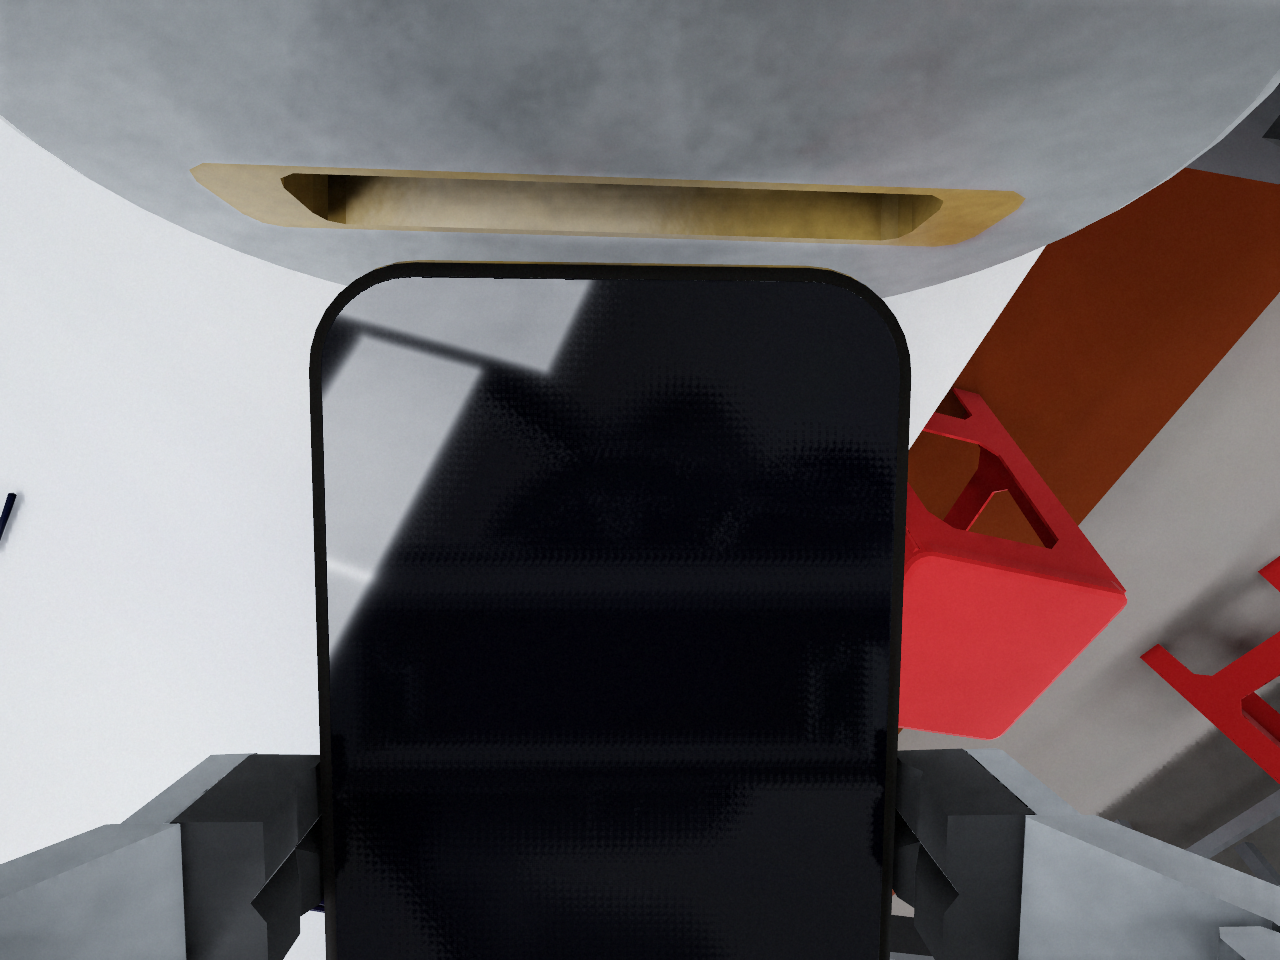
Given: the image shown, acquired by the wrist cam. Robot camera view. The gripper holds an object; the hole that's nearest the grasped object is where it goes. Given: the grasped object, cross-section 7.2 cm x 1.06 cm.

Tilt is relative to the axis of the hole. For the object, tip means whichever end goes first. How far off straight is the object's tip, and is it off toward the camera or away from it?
3°, toward the camera
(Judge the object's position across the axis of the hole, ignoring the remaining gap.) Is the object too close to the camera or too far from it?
Too far
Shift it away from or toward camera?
Toward
